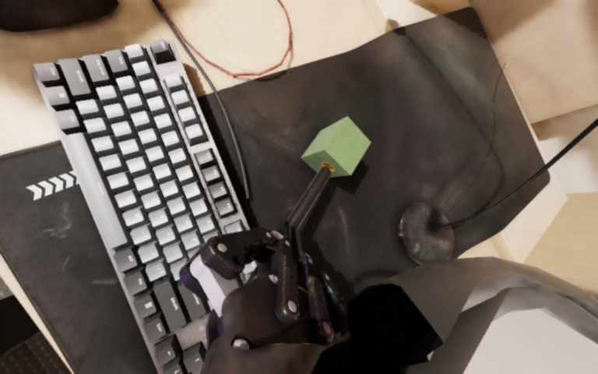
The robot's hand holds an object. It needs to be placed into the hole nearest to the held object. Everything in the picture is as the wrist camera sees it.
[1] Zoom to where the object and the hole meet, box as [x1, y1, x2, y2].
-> [280, 130, 380, 230]
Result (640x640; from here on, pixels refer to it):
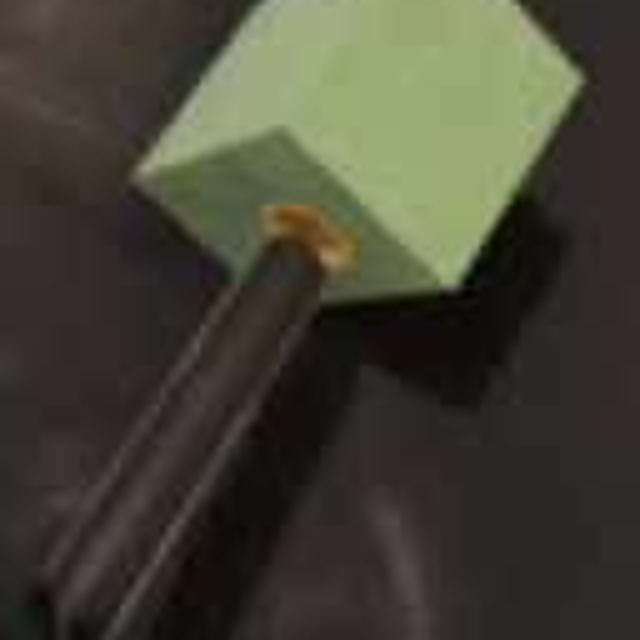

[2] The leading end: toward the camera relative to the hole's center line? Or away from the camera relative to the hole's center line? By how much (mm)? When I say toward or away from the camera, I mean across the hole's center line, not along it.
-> Hard to tell from this view: somewhere between 9.0 mm toward and 1.0 mm away. A closer look or another angle would help.

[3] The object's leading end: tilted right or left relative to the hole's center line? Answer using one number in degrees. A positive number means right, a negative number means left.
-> -1

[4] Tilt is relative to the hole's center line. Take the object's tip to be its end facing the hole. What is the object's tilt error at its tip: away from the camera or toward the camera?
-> The tip is off by 9° away from the camera.

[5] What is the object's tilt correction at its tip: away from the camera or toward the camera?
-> The tip needs 9° toward the camera.
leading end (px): [297, 258]
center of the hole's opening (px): [308, 236]
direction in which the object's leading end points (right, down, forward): [0.51, -0.75, 0.41]
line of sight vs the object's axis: 57 deg
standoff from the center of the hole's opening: 6.7 mm
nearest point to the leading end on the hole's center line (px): [290, 262]
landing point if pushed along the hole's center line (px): [315, 231]
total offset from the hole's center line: 3.6 mm
